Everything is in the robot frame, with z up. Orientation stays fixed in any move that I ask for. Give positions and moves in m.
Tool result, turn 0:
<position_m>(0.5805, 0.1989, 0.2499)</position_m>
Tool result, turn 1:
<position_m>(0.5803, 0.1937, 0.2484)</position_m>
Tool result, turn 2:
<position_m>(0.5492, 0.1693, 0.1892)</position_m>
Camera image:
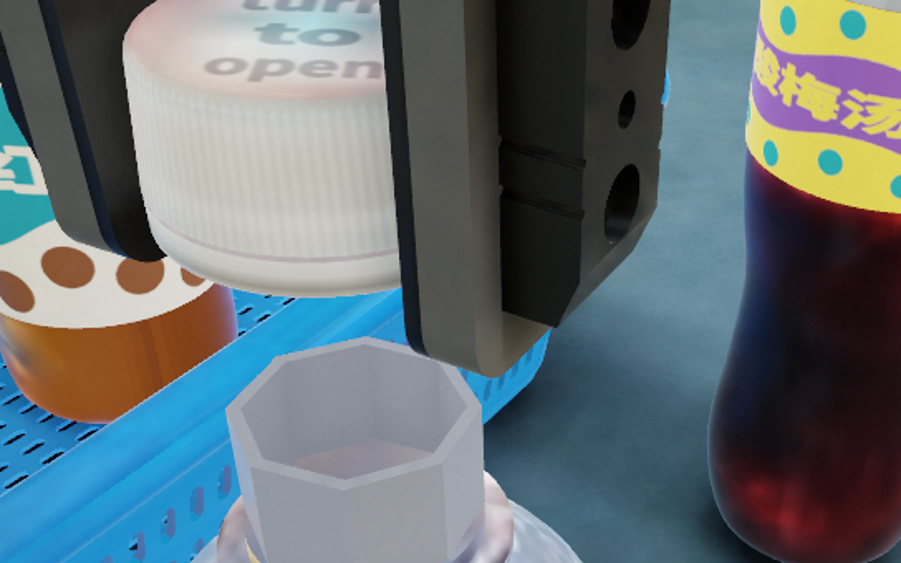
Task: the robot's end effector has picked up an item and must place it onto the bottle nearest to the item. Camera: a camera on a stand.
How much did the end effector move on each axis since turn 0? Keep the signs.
(-0.0313, -0.0296, -0.0607)
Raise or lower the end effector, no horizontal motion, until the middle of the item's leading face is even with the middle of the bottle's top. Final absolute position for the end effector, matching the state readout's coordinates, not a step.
(0.5492, 0.1693, 0.1640)
